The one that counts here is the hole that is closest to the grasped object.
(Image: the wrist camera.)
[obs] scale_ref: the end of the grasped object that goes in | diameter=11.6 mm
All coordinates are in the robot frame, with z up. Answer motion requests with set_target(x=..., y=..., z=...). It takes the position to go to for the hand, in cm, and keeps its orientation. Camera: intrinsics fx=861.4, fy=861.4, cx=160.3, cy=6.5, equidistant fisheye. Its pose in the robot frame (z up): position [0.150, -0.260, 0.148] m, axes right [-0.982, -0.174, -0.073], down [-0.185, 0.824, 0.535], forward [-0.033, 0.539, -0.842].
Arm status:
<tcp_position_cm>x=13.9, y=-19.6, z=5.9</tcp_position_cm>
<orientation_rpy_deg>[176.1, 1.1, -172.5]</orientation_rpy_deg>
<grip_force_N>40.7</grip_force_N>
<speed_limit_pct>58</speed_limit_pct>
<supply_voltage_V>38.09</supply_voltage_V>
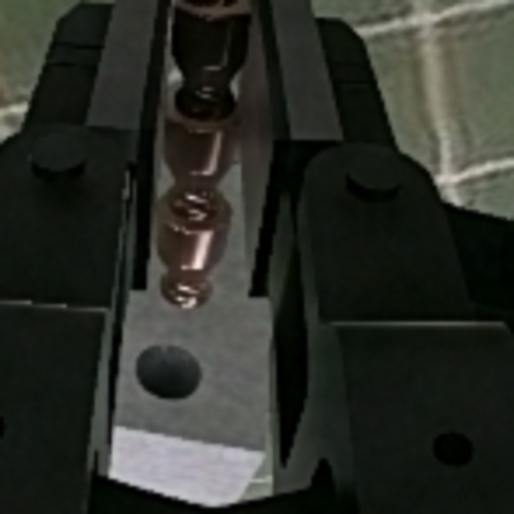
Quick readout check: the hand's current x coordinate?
13.9
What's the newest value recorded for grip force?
40.7 N
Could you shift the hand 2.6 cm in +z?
set_target(x=13.9, y=-19.6, z=8.5)
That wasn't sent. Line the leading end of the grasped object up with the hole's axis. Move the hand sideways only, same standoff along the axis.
set_target(x=13.7, y=-19.6, z=5.5)
